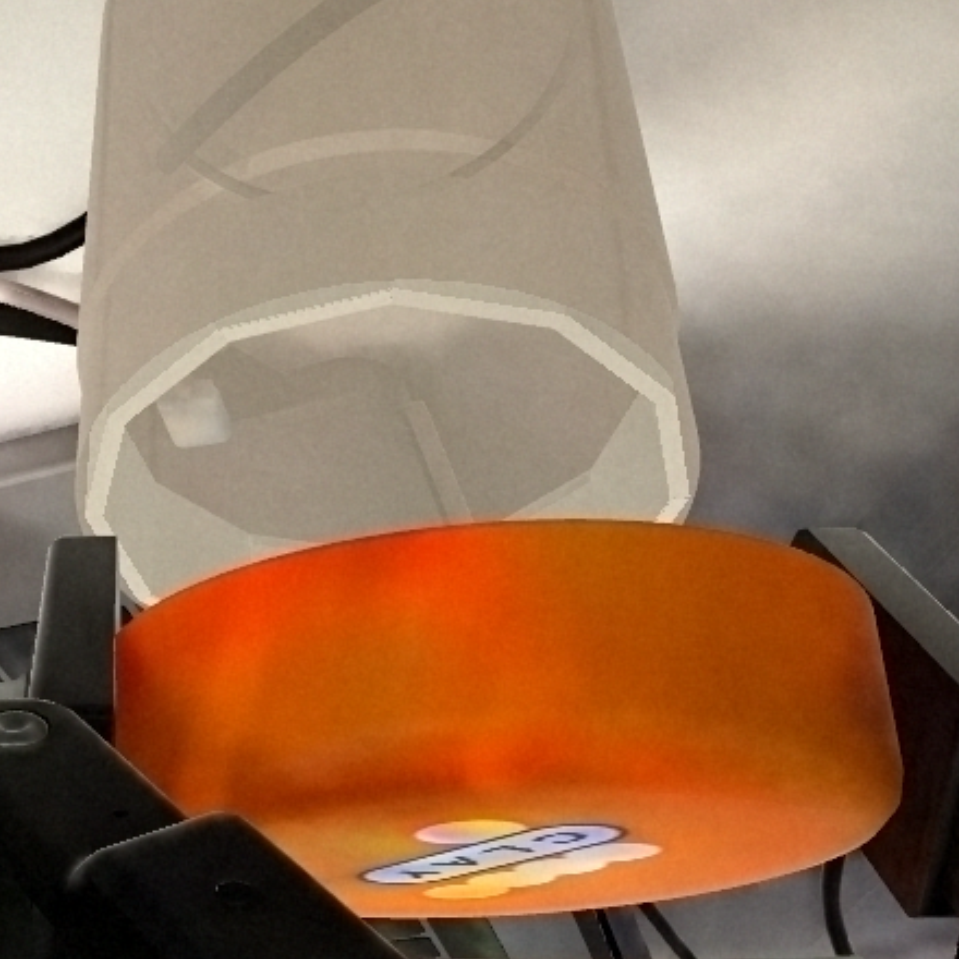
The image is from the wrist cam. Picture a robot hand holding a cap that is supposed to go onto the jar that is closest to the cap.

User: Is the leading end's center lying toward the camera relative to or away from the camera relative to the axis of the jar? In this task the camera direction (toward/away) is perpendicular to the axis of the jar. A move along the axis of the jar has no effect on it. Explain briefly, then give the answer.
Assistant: Leading end at (470, 663), jar at (380, 507)
Gap along the axis ≈ 24.1 mm
Pushed straight on, it lands at (450, 471)
Its miss has a component of 28.8 px toward the camera
Scale that way ≈ 5.83 px/mm
Offset = 28.8 / 5.83 = 4.9 mm
Final answer: toward
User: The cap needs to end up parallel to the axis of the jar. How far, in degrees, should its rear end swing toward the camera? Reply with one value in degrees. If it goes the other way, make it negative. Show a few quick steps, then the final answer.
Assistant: If it were straight, the cap would be seen about 58° from end-on
It's seen about 72° from end-on
Its rear end leans 72 - 58 = 14° away from the camera, so its leading end points toward the camera
Final answer: 14
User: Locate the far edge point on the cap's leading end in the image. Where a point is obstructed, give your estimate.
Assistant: (470, 756)
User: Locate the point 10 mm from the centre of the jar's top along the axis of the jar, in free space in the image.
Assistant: (385, 581)
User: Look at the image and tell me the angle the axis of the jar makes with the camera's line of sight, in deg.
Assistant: 52°
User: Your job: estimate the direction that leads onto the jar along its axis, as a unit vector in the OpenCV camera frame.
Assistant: [0.03, -0.82, 0.57]
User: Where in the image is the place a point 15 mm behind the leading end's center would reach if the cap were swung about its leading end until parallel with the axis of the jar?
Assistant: (484, 801)
